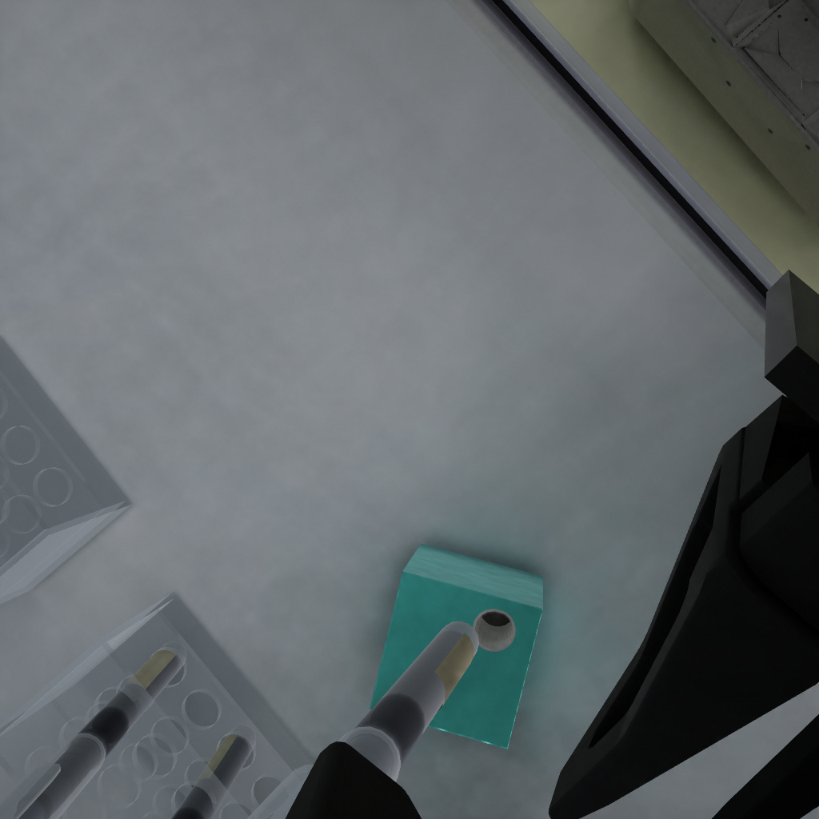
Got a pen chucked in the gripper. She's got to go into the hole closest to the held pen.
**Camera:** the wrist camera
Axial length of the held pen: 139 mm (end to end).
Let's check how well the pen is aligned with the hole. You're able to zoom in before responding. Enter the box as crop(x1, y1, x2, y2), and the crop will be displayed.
crop(350, 500, 580, 730)
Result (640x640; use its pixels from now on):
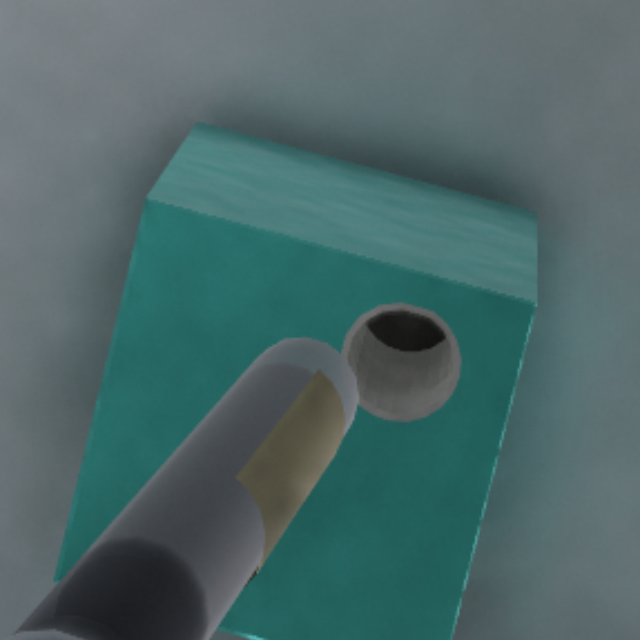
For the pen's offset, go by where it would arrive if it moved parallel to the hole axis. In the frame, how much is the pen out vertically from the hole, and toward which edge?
9 mm, toward the top edge
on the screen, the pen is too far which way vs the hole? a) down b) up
b
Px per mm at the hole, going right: 10.0
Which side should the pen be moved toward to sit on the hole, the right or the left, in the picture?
right
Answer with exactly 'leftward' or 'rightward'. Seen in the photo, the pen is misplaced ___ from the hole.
leftward
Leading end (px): (308, 385)
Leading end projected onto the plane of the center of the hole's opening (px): (341, 275)
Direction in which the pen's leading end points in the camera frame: [0.23, -0.01, 0.97]
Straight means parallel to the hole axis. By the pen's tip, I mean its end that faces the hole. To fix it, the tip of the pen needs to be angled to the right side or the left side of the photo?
It needs to be angled to the left side.
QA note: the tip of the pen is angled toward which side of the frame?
Right
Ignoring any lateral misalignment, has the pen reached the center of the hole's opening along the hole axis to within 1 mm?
No
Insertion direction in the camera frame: [0.13, -0.05, 0.99]
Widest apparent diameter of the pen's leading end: 107 px
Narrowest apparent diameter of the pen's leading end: 99 px
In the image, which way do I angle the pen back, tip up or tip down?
Tip up
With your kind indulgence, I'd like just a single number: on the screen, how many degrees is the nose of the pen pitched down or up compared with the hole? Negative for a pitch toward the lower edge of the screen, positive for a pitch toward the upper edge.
-2°
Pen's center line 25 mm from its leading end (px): (249, 462)
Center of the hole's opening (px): (399, 361)
